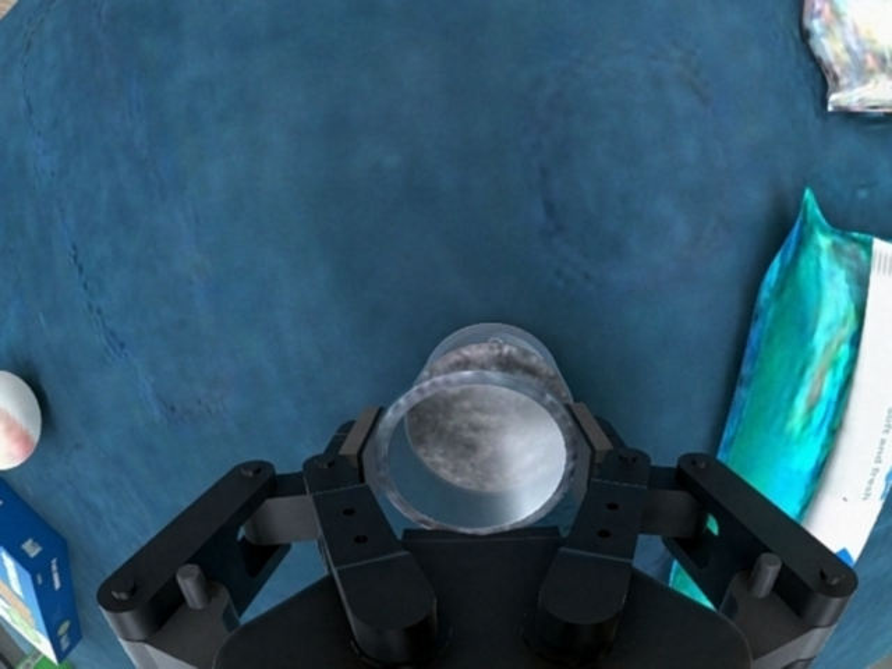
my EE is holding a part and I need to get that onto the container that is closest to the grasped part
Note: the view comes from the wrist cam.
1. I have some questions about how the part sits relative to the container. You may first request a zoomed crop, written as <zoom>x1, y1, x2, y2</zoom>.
<zoom>280, 270, 660, 650</zoom>
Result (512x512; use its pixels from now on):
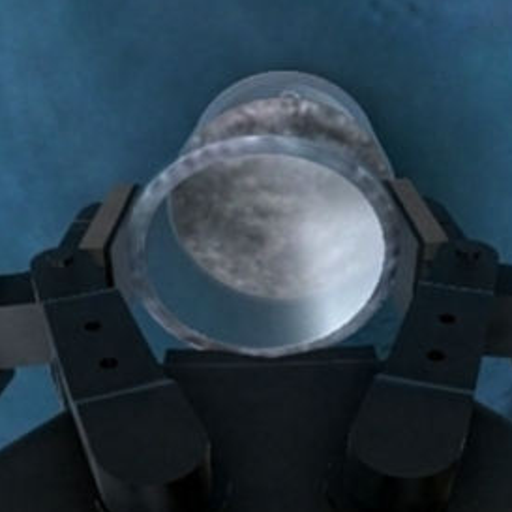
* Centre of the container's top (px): (281, 206)
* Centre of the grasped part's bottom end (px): (262, 248)
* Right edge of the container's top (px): (396, 212)
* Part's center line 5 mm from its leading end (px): (263, 260)
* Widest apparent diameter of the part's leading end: 265 px
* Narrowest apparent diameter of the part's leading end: 218 px
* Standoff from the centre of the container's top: 19.4 mm
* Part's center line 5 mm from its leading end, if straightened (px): (261, 259)
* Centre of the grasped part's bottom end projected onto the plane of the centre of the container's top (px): (266, 209)

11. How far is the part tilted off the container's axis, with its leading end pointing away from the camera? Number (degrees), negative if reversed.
-4.0

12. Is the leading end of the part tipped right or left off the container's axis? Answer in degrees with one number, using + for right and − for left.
-3.8

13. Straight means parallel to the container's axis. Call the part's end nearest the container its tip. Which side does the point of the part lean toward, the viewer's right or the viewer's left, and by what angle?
The viewer's left, 3.8°

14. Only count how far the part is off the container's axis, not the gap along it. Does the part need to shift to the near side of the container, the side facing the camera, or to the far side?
near

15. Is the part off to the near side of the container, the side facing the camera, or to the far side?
far

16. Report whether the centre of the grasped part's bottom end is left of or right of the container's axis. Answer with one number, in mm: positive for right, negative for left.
-3.8

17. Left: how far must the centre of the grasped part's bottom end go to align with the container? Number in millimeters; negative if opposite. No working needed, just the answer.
-3.8
